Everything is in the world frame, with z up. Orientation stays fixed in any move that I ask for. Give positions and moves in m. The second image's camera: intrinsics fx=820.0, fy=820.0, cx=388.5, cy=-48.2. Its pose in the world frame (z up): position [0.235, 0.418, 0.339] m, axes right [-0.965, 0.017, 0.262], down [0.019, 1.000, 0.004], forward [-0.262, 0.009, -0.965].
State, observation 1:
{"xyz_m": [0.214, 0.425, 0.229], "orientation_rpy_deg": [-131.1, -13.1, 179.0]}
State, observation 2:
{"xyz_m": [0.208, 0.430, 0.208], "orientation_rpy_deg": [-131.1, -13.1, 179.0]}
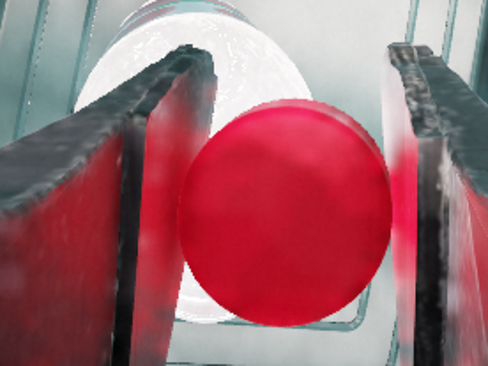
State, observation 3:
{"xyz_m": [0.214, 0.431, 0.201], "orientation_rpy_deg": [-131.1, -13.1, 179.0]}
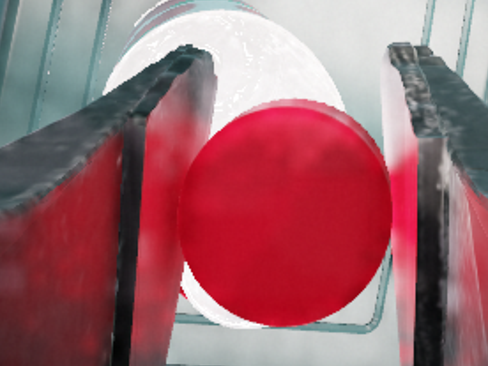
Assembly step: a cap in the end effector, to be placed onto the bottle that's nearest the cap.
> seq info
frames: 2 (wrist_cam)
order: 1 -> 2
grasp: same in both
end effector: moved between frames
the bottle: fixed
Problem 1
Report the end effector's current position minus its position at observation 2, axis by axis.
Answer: [0.006, 0.001, -0.007]
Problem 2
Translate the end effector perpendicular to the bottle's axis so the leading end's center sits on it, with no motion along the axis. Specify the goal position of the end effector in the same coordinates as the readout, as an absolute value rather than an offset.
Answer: [0.220, 0.441, 0.201]
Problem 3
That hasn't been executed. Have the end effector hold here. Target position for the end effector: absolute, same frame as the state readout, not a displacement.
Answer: [0.214, 0.431, 0.201]
